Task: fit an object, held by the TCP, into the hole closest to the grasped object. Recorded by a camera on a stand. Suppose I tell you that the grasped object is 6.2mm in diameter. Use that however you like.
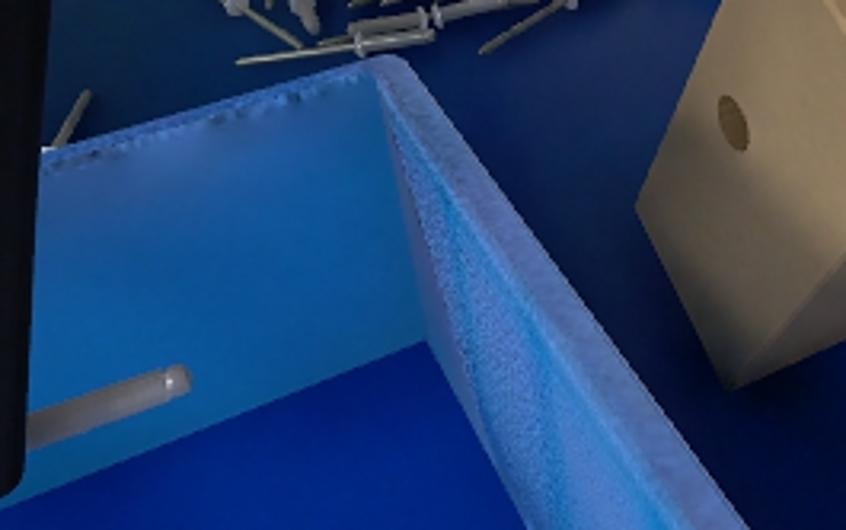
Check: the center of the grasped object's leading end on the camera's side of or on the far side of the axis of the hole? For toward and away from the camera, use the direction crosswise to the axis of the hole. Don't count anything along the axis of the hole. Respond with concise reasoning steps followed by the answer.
Leading end at (192, 375), hole at (732, 123)
Gap along the axis ≈ 67.1 mm
Pushed straight in, it lands at (758, 166)
Its miss has a component of 9.6 px towards the camera
Scale that way ≈ 3.49 px/mm
Offset = 9.6 / 3.49 = 2.8 mm
=> camera's side

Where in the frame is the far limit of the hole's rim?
(721, 128)

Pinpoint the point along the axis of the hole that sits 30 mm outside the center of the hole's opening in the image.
(512, 200)

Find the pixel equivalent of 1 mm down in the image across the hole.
7.9

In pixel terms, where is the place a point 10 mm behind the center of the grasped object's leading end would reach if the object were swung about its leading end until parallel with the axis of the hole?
(84, 414)
